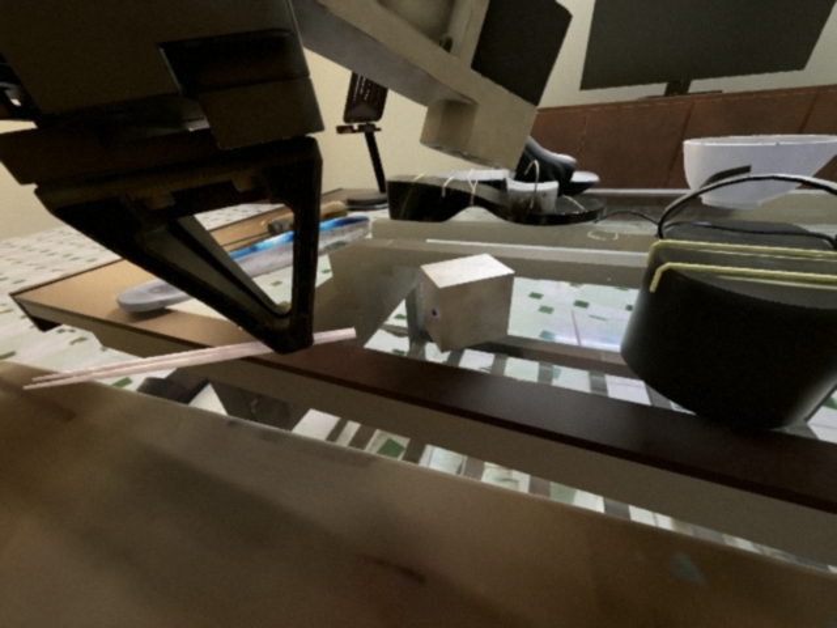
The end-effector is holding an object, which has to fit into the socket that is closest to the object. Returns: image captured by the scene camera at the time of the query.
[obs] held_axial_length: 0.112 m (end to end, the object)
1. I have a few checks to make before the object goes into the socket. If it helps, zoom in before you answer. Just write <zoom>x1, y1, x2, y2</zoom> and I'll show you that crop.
<zoom>310, 260, 480, 430</zoom>
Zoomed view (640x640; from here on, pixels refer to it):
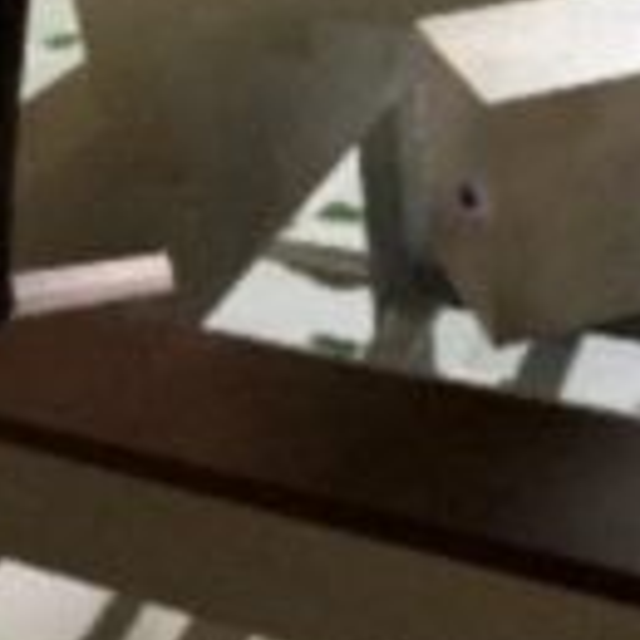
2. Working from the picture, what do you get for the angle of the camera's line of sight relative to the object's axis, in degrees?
86°
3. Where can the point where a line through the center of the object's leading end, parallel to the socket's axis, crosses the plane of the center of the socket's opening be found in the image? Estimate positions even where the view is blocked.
[463, 205]
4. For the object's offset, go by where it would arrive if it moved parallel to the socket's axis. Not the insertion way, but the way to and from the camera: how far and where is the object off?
3.2 mm too far from the camera
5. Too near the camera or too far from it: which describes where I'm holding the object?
Too far from it.
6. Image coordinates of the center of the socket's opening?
[470, 204]
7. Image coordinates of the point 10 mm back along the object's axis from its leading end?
[83, 285]
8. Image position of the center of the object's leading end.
[170, 271]
